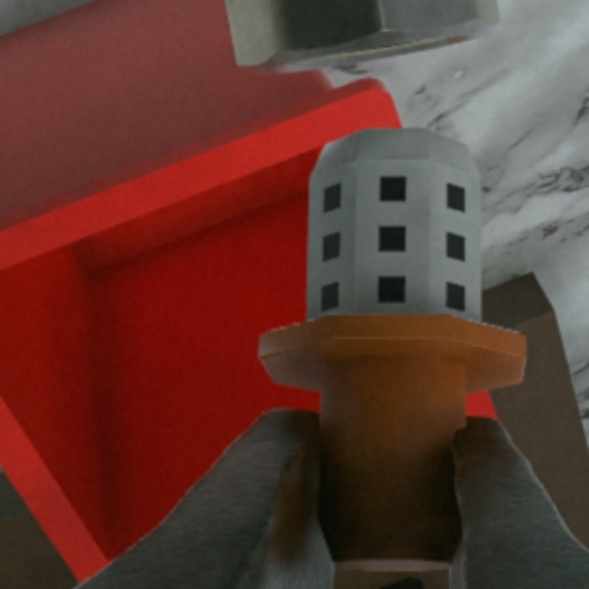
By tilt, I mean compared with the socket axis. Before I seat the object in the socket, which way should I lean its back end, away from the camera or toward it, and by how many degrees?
Away from the camera, by 22.1 degrees.
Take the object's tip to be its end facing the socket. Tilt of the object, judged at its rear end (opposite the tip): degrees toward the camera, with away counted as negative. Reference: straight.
22.1°
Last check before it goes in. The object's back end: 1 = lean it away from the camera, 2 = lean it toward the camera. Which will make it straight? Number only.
1
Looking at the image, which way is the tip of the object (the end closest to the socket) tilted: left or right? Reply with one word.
right
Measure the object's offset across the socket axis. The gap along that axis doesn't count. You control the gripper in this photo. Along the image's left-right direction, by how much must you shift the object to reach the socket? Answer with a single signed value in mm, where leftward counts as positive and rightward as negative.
+0.8 mm
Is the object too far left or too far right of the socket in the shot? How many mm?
Right, 0.8 mm
